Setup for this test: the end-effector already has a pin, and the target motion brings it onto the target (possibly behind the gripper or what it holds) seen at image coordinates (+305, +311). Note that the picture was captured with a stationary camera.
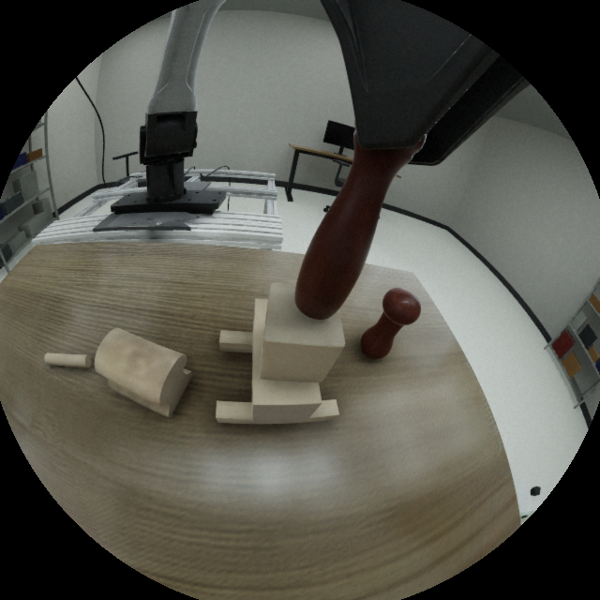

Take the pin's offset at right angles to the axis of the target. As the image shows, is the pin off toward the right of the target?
Yes
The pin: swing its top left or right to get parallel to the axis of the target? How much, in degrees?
4° left
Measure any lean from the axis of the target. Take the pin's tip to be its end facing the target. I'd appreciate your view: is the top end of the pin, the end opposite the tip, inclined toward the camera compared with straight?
Yes
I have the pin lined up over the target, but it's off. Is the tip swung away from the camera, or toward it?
Away from the camera.
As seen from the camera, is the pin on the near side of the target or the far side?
far
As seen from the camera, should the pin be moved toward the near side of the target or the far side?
near
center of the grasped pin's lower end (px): (315, 303)
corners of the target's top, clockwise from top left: (270, 280), (334, 289), (346, 347), (263, 340)
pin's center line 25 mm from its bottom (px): (339, 249)
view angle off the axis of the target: 46°
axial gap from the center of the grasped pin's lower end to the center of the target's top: 2 mm
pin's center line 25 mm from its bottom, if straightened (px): (334, 245)
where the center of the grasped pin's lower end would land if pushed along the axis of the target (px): (314, 306)
